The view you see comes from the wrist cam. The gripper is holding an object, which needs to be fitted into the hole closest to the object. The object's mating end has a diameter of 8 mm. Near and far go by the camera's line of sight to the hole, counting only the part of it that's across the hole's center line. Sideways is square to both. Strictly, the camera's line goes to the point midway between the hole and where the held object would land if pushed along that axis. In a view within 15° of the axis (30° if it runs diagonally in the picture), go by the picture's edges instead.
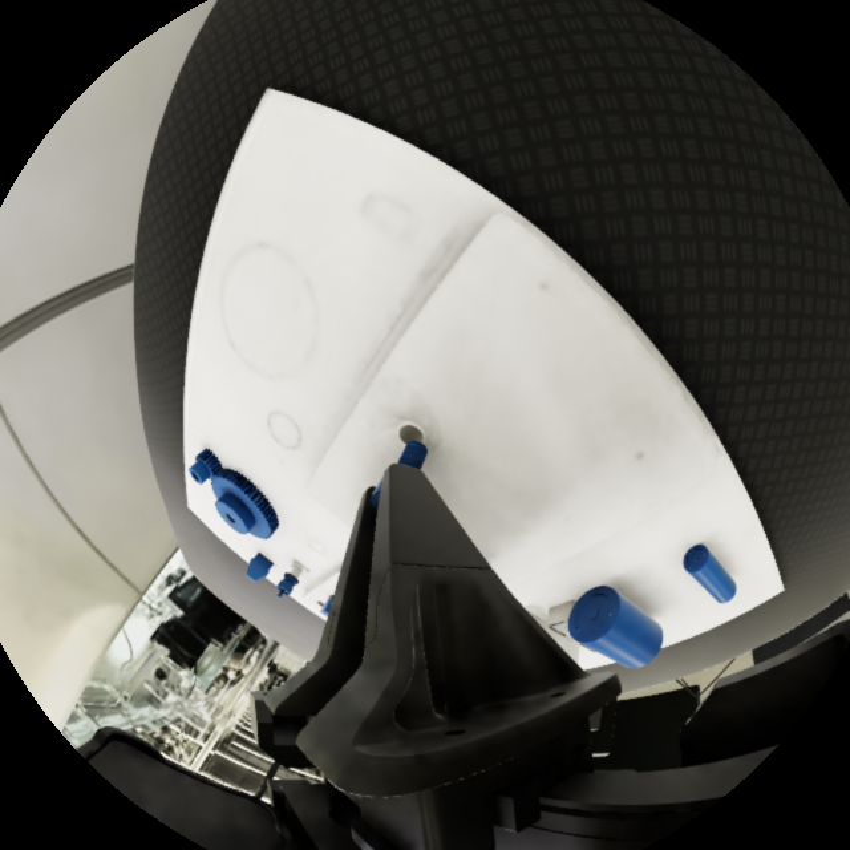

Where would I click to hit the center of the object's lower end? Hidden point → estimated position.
(416, 449)

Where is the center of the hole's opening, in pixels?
(411, 436)

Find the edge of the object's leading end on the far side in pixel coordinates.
(411, 456)

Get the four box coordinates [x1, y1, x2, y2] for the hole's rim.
[399, 425, 423, 446]

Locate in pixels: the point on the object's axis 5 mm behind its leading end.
(412, 458)

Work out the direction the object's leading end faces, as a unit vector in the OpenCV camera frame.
[0.25, -0.54, 0.80]

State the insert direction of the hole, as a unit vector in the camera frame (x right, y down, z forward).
[0.33, -0.51, 0.80]

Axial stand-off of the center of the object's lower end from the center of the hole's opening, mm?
1.4 mm

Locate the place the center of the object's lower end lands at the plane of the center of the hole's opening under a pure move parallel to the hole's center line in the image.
(418, 447)

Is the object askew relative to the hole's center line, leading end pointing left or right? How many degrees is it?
left, 4.7°

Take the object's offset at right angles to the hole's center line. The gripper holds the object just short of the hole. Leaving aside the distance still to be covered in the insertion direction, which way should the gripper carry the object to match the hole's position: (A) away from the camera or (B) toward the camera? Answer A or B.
B

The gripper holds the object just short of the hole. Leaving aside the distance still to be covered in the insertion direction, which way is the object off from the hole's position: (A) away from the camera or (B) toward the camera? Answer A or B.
A

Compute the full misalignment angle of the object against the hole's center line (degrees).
4.8°
